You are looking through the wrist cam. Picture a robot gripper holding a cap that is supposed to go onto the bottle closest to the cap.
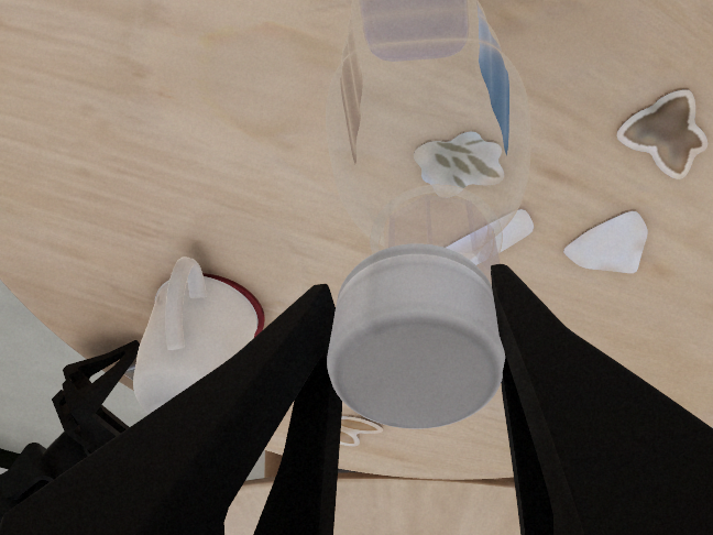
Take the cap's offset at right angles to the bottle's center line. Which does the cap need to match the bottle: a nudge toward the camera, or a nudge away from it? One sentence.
It needs a nudge away from the camera.

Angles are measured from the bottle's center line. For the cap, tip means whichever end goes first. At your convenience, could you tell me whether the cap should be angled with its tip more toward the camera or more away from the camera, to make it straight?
Toward

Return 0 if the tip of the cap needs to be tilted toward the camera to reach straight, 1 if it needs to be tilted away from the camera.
0

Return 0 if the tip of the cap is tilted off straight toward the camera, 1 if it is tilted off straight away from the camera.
1

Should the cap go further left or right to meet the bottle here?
right

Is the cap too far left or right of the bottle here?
left

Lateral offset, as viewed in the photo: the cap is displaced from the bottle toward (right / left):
Left
